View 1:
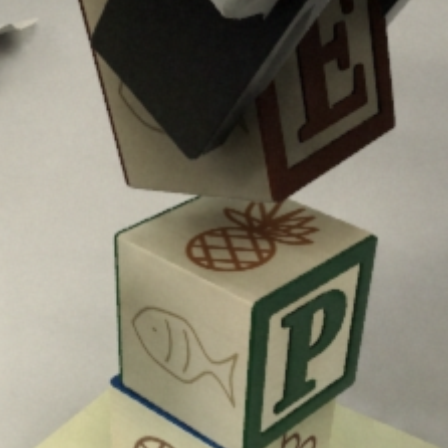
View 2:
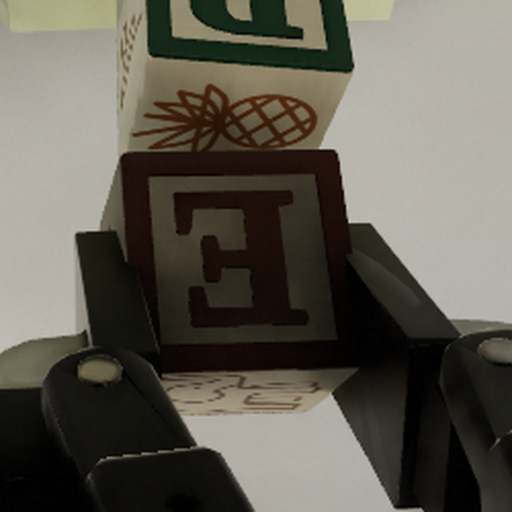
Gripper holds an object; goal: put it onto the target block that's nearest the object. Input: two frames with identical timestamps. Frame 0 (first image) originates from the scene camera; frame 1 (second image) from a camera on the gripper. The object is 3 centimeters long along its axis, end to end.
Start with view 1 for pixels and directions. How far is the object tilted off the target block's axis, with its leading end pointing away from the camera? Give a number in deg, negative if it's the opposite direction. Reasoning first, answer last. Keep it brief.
If it were straight, the object would be seen about 67° from end-on
It's seen about 72° from end-on
Its rear end leans 72 - 67 = 5° away from the camera, so its leading end points toward the camera
Final answer: -5

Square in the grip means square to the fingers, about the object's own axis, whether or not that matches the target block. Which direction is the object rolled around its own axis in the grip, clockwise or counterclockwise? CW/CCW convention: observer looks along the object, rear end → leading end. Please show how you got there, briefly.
Across its leading end, its midline runs from (189, 153) to (340, 164)
Square in the fingers, that would run from (187, 155) to (343, 162)
So it's rolled about 2° clockwise
Final answer: clockwise

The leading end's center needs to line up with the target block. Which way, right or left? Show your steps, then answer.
Leading end at (259, 158), target block at (246, 233)
Gap along the axis ≈ 10.9 mm
Pushed straight on, it lands at (255, 223)
Its miss has a component of 8.7 px right
Scale that way ≈ 6.36 px/mm
Offset = 8.7 / 6.36 = 1.4 mm
Final answer: left

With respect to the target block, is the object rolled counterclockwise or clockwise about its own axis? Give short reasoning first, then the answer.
Across its leading end, its midline runs from (189, 153) to (340, 164)
Matched to the target block, that would run from (192, 152) to (338, 166)
So it's rolled about 2° counterclockwise
Final answer: counterclockwise

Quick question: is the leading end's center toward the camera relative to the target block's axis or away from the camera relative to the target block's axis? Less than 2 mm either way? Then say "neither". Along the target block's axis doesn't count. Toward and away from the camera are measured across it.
away

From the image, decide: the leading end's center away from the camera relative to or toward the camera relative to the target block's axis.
away
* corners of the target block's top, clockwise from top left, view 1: (111, 232), (238, 175), (380, 233), (256, 306)
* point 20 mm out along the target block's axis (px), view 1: (253, 107)
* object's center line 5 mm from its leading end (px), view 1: (254, 126)
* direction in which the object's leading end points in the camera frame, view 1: [0.22, 0.82, 0.53]
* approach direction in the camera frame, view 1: [-0.01, 0.78, 0.63]
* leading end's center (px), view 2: (210, 188)
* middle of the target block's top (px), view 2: (230, 126)
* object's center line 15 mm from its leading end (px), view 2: (220, 290)
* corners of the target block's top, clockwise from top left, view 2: (147, 52), (357, 69), (302, 190), (117, 176)
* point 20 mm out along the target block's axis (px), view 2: (240, 240)
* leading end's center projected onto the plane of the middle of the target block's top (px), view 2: (205, 128)

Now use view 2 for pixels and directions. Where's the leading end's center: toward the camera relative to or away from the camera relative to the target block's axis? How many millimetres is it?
away, 0.2 mm
